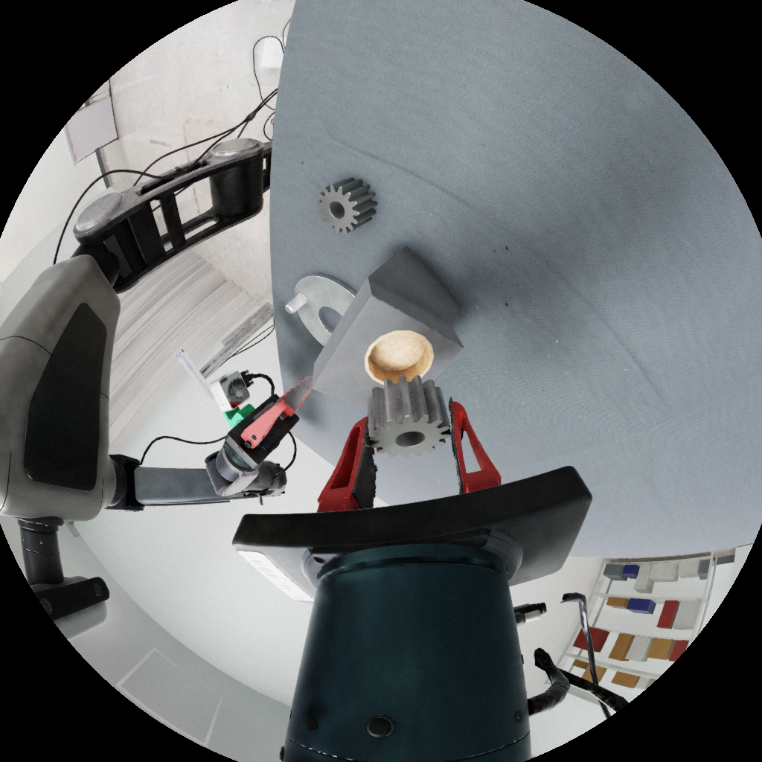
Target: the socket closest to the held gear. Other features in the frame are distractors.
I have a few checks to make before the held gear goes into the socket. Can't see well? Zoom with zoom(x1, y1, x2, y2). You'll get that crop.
zoom(250, 280, 460, 490)
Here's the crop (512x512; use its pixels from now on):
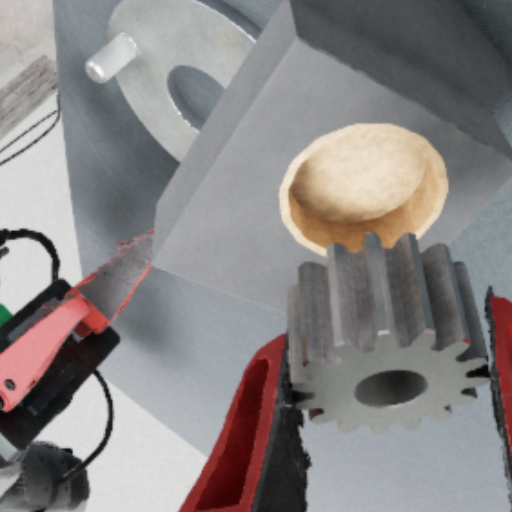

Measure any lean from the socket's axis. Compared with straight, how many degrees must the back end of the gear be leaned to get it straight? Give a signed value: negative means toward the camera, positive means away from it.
-4.9°

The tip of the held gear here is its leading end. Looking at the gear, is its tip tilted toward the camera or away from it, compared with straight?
toward

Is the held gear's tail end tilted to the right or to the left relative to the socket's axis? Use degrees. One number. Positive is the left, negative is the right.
4.8

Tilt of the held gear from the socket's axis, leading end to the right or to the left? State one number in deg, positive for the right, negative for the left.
4.8

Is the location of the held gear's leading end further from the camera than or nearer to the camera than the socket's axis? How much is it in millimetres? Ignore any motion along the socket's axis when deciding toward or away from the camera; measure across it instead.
7.8 mm nearer

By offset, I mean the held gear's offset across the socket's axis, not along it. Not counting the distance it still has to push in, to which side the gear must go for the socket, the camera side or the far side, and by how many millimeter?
To the far side, 7.8 mm.
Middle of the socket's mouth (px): (364, 196)
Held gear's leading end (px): (378, 294)
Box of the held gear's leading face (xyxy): [286, 230, 467, 346]
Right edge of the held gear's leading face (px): (468, 276)
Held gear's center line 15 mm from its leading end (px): (385, 348)
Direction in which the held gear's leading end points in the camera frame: [-0.05, -0.74, 0.67]
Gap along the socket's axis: 45.3 mm
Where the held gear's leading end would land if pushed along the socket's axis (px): (349, 178)
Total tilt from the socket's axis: 6.8°
